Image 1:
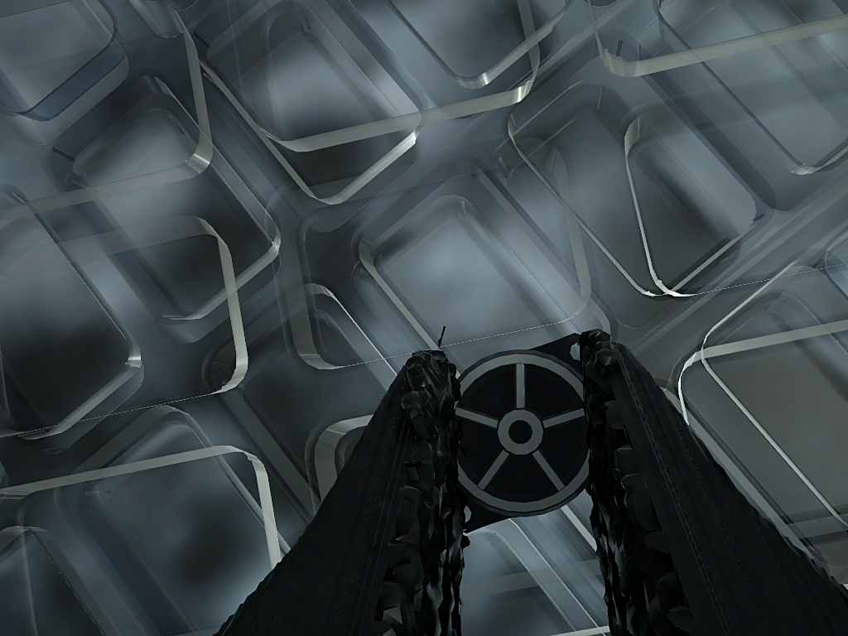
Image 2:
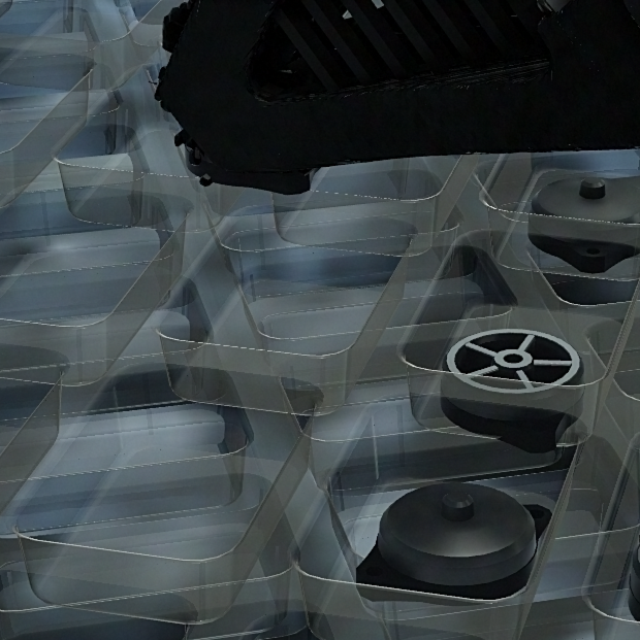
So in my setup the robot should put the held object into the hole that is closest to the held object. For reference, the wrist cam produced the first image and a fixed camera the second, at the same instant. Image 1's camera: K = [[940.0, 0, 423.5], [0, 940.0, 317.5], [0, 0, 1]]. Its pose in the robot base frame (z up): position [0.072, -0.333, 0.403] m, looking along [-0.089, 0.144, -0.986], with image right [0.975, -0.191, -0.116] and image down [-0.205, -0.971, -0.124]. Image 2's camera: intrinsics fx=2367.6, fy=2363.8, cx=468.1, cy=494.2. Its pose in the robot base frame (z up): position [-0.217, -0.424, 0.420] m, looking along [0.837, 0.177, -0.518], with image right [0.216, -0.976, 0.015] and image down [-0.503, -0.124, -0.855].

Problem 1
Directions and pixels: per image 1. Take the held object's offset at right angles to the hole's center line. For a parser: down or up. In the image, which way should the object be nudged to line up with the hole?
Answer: down

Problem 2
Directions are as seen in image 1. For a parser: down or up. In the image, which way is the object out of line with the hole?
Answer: up

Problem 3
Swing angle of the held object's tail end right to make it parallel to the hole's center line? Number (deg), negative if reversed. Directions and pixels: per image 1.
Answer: 0

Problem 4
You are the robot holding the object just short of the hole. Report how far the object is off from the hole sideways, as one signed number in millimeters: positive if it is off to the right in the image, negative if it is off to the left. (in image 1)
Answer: +6.3 mm

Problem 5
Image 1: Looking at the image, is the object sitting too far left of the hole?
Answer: No

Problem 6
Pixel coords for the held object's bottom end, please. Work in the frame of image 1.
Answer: (521, 432)

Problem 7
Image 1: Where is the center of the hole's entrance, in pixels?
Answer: (475, 494)

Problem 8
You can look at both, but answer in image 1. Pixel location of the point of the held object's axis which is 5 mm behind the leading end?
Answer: (520, 432)

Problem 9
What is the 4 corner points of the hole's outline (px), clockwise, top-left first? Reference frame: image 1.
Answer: (303, 425), (611, 363), (657, 567), (338, 625)

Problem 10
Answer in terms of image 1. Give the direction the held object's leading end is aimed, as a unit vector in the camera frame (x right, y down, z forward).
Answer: [0.12, 0.13, 0.98]

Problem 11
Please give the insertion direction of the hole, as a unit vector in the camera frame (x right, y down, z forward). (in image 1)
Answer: [0.12, 0.12, 0.99]

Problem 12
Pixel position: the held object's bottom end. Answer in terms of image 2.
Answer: (255, 159)

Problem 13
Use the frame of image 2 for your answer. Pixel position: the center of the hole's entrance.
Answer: (289, 276)

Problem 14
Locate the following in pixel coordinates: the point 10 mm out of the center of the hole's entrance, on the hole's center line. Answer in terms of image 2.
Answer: (287, 208)

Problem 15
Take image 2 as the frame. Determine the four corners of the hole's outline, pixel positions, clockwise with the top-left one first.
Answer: (241, 204), (420, 223), (343, 357), (145, 334)

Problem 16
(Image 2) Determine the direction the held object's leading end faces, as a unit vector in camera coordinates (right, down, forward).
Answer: [-0.01, 0.86, 0.51]

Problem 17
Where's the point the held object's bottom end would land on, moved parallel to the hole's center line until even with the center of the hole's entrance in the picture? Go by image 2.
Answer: (258, 247)

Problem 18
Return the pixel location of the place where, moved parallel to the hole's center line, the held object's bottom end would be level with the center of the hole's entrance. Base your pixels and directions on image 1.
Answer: (522, 433)

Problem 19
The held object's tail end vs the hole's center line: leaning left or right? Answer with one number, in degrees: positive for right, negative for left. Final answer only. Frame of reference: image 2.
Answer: 0

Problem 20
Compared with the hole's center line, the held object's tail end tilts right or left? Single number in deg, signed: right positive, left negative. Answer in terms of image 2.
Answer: 0
